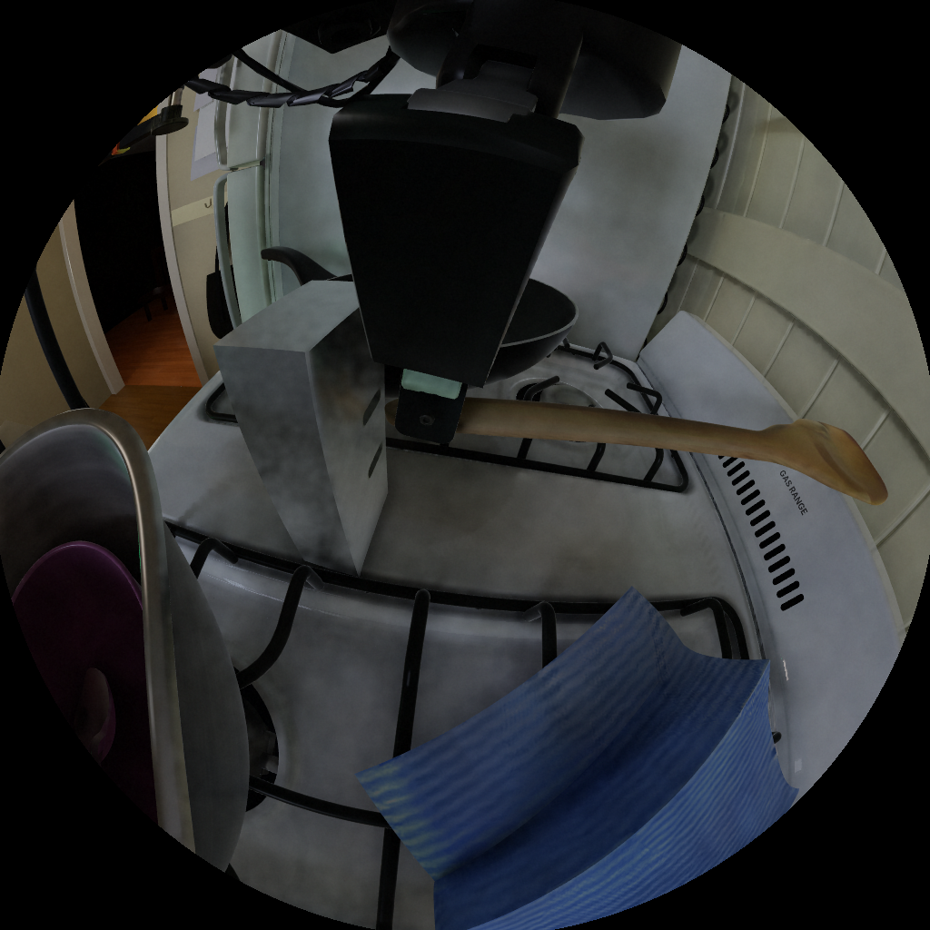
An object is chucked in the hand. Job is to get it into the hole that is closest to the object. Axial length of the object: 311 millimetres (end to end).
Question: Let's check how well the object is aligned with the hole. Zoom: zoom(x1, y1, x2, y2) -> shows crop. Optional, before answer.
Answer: zoom(290, 310, 550, 570)
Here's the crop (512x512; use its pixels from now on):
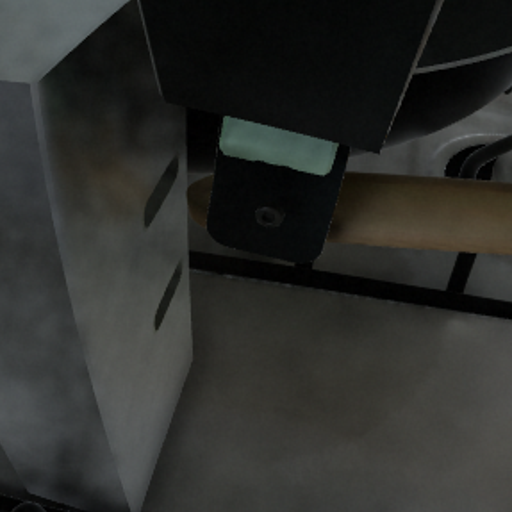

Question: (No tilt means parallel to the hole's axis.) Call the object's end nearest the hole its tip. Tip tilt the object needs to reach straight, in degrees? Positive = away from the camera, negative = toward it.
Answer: -7°
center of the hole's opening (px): (162,190)
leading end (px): (189,198)
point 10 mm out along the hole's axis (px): (206,198)
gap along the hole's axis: 6.1 mm
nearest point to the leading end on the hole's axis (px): (188,194)
